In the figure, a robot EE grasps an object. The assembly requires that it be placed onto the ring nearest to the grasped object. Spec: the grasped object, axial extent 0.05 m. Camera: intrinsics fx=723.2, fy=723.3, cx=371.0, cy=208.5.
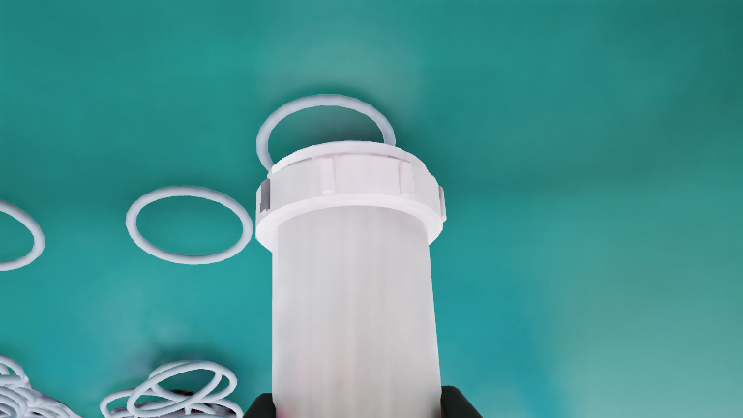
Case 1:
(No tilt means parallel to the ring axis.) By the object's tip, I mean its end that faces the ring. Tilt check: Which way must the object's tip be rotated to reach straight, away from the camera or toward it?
The tip must be rotated 15° away from the camera.
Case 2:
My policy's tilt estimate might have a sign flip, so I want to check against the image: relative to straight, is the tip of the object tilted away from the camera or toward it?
The tip is tilted toward the camera.
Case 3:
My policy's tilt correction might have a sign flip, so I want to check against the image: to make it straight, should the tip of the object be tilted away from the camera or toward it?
The tip should be tilted away from the camera.
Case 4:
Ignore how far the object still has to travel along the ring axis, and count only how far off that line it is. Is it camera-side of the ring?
Yes.
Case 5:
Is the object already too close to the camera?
Yes
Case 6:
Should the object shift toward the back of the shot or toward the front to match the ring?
Toward the back
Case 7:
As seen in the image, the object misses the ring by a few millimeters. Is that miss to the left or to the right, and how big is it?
To the right, 3.4 mm
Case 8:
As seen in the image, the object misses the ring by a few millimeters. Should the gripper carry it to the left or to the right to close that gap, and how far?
To the left, 3.4 mm
